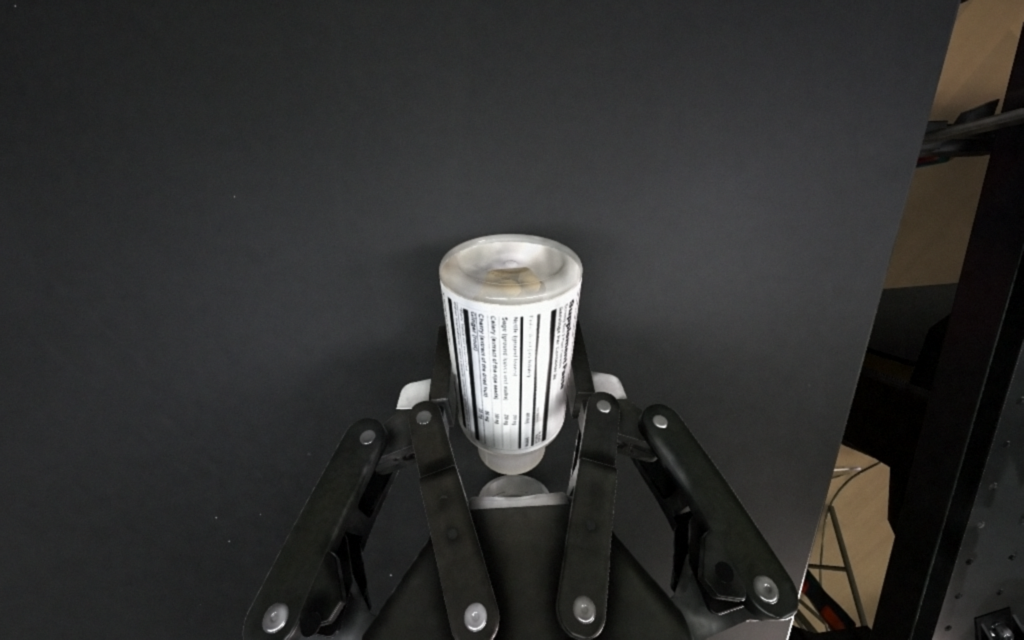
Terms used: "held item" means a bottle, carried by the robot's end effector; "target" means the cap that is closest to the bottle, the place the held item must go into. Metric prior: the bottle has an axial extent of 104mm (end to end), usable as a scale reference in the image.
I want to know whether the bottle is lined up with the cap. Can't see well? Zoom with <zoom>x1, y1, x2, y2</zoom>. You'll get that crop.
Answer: <zoom>320, 130, 830, 640</zoom>
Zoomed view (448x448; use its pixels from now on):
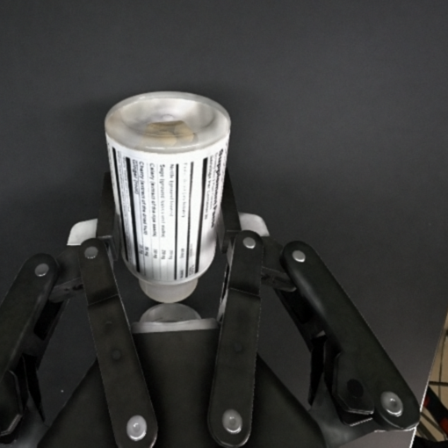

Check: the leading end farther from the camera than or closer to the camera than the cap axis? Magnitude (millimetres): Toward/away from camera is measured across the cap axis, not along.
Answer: 3.2 mm closer

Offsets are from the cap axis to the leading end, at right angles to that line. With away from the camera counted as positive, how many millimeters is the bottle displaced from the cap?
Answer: -3.2 mm

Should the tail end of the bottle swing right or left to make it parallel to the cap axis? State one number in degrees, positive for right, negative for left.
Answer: 0

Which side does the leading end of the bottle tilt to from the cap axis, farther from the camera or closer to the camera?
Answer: Farther
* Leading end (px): (168, 275)
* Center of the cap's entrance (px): (170, 323)
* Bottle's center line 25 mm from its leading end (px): (168, 246)
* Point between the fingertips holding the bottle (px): (166, 177)
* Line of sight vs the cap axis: 50°
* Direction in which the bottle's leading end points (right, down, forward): [0.00, 0.82, 0.57]
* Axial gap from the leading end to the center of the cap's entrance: 35.9 mm
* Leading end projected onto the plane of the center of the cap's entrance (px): (168, 327)
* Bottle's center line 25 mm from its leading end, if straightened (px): (168, 236)
